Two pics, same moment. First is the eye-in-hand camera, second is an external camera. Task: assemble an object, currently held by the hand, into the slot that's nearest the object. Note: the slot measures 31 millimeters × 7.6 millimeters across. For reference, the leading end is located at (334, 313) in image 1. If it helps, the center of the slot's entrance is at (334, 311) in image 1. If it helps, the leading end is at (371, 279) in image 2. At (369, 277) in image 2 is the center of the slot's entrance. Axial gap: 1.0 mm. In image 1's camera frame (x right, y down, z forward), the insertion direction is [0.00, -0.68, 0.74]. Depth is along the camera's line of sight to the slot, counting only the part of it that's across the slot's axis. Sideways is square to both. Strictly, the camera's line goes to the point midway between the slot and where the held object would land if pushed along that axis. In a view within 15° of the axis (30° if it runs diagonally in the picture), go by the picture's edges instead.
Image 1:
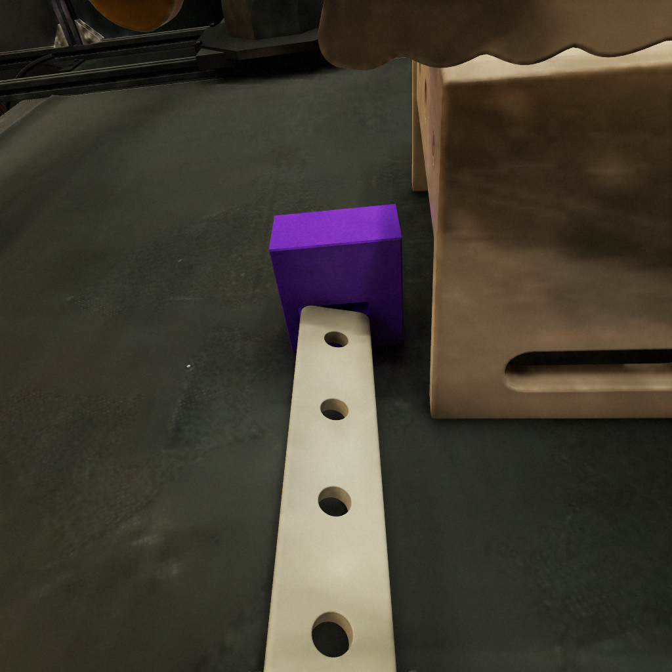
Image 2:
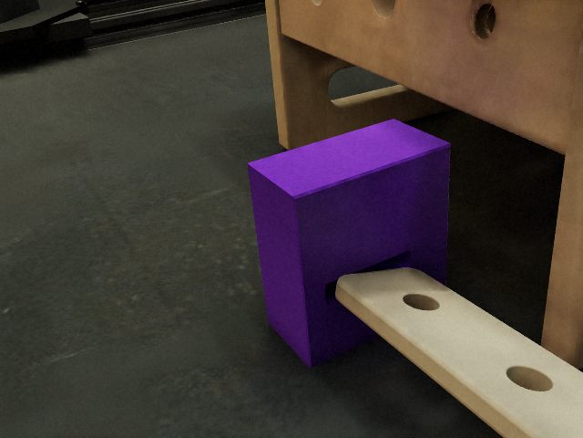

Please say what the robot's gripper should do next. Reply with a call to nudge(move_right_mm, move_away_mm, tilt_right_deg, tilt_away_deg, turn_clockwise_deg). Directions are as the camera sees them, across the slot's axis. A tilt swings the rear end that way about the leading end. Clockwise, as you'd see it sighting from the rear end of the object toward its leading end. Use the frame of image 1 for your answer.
nudge(0.0, -0.3, 1, 3, -15)
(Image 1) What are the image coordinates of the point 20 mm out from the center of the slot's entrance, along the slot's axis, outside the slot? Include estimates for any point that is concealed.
(334, 342)
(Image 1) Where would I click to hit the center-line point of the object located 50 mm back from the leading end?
(333, 395)
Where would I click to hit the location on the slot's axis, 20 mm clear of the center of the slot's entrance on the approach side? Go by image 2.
(412, 310)
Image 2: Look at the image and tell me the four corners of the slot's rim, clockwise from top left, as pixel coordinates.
(324, 284), (411, 249), (411, 270), (326, 306)
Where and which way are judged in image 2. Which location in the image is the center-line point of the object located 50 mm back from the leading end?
(495, 368)
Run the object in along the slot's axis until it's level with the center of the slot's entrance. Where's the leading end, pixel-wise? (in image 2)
(369, 277)
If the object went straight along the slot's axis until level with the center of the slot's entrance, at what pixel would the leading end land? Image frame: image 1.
(334, 311)
